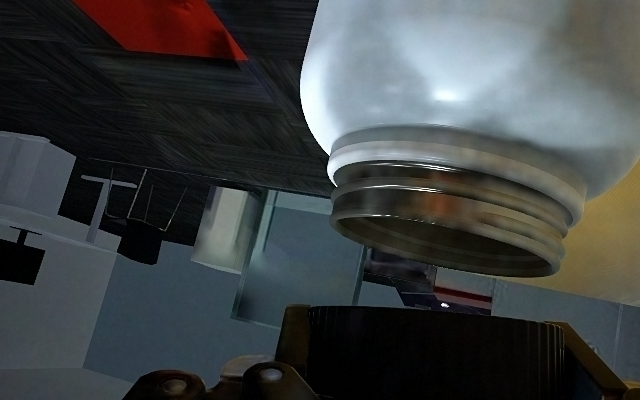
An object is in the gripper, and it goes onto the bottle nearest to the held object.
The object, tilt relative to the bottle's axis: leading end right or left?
left

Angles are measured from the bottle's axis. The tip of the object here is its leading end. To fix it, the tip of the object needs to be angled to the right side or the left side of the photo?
It needs to be angled to the right side.

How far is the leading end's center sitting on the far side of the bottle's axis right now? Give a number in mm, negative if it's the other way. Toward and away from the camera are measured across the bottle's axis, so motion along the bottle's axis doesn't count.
+15.6

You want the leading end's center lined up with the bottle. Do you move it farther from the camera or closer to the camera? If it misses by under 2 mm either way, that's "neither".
closer

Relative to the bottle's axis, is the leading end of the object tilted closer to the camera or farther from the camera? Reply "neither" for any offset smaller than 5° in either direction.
neither

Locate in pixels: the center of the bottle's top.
(437, 249)

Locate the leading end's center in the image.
(429, 318)

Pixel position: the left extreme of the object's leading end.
(309, 308)

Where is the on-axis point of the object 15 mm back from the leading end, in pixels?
(427, 374)

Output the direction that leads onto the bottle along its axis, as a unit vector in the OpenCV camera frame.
[0.23, -0.95, 0.21]

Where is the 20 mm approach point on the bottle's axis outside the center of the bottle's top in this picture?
(422, 327)

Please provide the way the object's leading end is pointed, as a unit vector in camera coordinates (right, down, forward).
[0.09, -0.97, 0.24]

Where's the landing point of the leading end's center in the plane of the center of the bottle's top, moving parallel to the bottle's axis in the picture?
(441, 260)

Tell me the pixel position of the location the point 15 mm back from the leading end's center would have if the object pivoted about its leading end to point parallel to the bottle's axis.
(419, 373)
